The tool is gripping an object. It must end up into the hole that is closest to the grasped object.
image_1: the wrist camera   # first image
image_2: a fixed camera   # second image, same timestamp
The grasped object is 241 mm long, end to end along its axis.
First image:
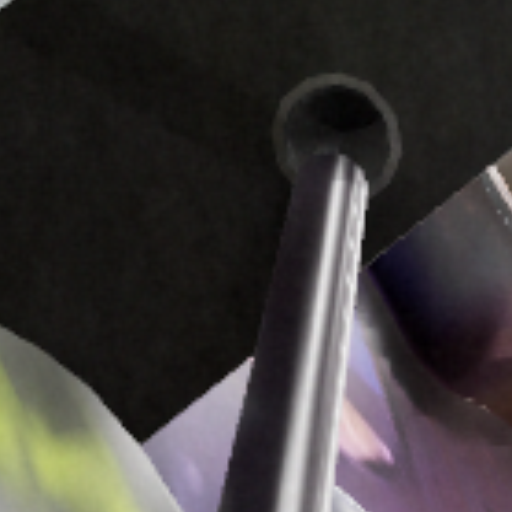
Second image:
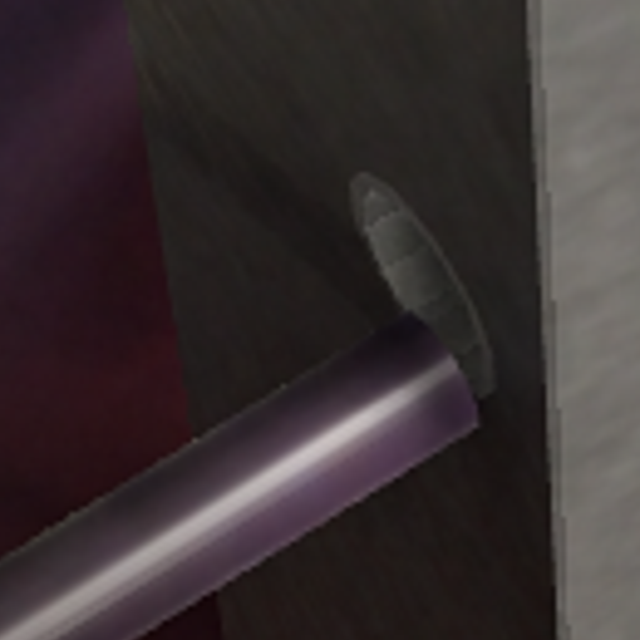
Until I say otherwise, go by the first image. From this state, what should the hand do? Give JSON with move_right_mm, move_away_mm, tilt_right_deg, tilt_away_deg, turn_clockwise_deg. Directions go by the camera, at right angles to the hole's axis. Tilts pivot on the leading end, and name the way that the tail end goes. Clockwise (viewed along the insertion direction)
{"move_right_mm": -0.1, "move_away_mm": -4.9, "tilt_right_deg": -1, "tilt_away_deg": -3, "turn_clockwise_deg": 0}
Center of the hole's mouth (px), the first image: (336, 140)
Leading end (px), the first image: (330, 187)
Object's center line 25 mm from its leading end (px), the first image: (318, 282)
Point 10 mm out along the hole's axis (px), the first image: (332, 168)
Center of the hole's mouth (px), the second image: (421, 285)
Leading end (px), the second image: (440, 368)
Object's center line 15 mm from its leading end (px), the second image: (227, 508)
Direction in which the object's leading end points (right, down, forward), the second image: [0.82, -0.52, 0.23]
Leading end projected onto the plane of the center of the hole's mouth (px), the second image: (457, 358)
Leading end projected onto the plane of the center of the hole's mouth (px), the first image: (330, 183)
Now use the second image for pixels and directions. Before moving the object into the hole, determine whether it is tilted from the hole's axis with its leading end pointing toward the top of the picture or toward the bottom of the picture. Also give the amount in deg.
Up, 3 degrees
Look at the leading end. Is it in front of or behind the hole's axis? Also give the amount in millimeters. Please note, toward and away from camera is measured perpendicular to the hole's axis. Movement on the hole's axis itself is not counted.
Behind, 1.4 mm
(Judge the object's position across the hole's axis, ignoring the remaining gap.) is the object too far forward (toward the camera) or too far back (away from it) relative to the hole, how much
too far back, 1.4 mm
